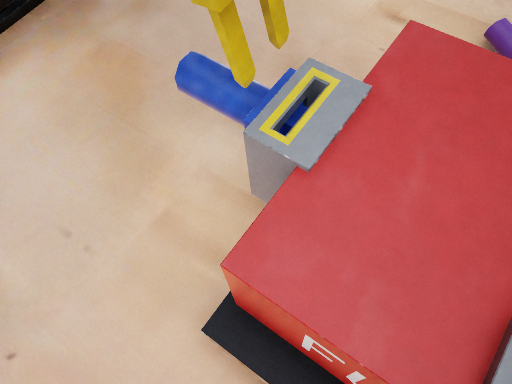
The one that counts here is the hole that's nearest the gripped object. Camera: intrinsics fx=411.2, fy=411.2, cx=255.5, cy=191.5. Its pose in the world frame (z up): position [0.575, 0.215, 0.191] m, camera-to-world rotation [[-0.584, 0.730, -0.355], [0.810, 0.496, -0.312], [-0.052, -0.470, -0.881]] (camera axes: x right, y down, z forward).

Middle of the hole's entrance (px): (300, 104)
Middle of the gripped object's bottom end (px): (265, 63)
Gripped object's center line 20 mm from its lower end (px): (251, 14)
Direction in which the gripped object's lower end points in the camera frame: [0.22, 0.47, 0.86]
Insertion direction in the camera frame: [0.05, 0.47, 0.88]
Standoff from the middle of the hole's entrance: 1.08 cm
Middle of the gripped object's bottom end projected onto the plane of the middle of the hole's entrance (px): (266, 85)
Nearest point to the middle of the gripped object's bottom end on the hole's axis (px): (302, 82)
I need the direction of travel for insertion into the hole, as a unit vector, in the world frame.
[0.00, 0.00, -1.00]
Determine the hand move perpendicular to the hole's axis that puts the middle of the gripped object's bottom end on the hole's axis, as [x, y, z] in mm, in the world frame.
[0.2, 15.0, 0.0]
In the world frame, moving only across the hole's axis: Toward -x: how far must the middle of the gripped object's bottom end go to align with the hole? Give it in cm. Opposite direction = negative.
-0.02
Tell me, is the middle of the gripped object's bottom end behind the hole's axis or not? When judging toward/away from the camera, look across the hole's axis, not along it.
Yes
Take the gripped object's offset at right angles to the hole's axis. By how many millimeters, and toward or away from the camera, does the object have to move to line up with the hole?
8.5 mm toward the camera.
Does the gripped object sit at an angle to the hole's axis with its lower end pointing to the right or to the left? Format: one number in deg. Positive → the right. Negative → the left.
10
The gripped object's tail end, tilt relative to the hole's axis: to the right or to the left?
Left
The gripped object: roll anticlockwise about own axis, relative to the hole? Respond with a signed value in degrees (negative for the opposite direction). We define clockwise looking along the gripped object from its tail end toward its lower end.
-1
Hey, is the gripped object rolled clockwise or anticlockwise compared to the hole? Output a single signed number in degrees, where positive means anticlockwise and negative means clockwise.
-1
